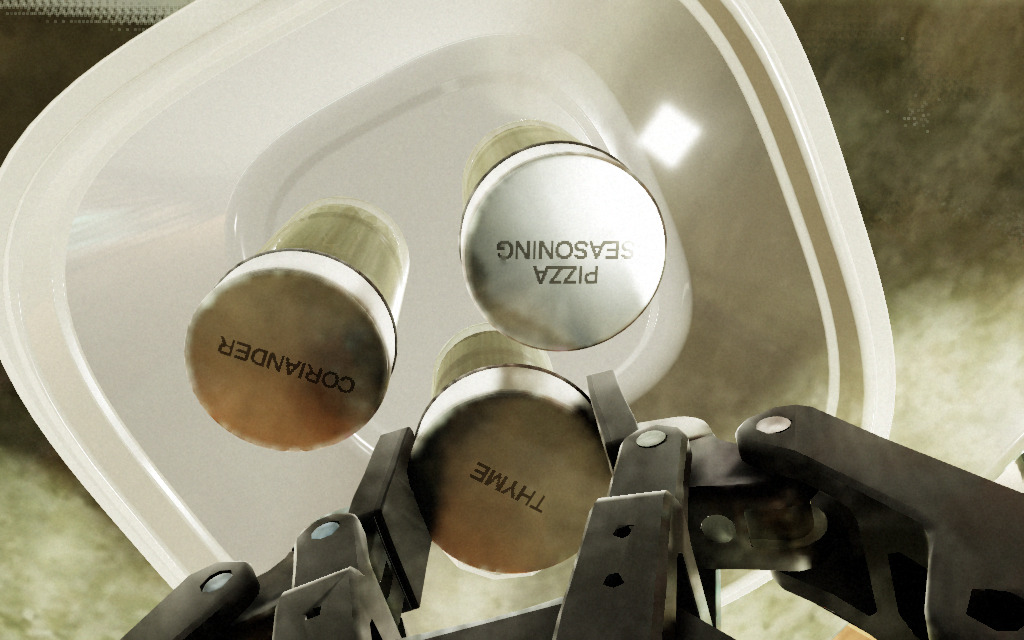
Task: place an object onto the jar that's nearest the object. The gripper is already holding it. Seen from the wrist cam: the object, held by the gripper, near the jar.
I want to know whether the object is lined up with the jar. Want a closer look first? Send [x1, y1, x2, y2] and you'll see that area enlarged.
[270, 200, 710, 640]
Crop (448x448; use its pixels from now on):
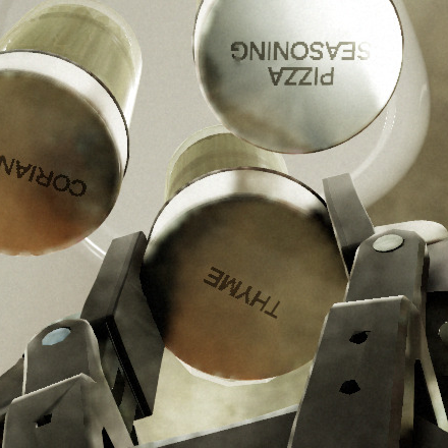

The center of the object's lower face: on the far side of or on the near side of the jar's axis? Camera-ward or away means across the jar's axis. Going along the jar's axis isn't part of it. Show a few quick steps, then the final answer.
Leading end at (246, 259), jar at (241, 323)
Gap along the axis ≈ 5.3 mm
Pushed straight on, it lands at (244, 247)
Its miss has a component of 75.0 px to the near side
Scale that way ≈ 3.64 px/mm
Offset = 75.0 / 3.64 = 20.6 mm
Answer: near side

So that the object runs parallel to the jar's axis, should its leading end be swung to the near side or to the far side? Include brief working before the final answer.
Leading end at (246, 259)
10 mm back along its center line: (245, 281)
If it were straight, that would be at (249, 284)
The difference has a component of 2.9 px to the near side
At about 4.08 px/mm, that's 2.9 / 4.08 = 0.7 mm
Its tail end leans asin(0.7 / 10) = 4° that way, so its leading end points to the far side
Answer: near side

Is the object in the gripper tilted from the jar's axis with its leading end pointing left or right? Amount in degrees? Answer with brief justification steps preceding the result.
Leading end at (246, 259)
10 mm back along its center line: (245, 281)
If it were straight, that would be at (249, 284)
The difference has a component of 4.1 px left
At about 4.76 px/mm, that's 4.1 / 4.76 = 0.9 mm
Its tail end leans asin(0.9 / 10) = 5° that way, so its leading end points right
Answer: 5 degrees right
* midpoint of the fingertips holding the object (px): (240, 242)
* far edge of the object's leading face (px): (255, 346)
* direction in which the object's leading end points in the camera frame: [0.02, -0.29, 0.96]
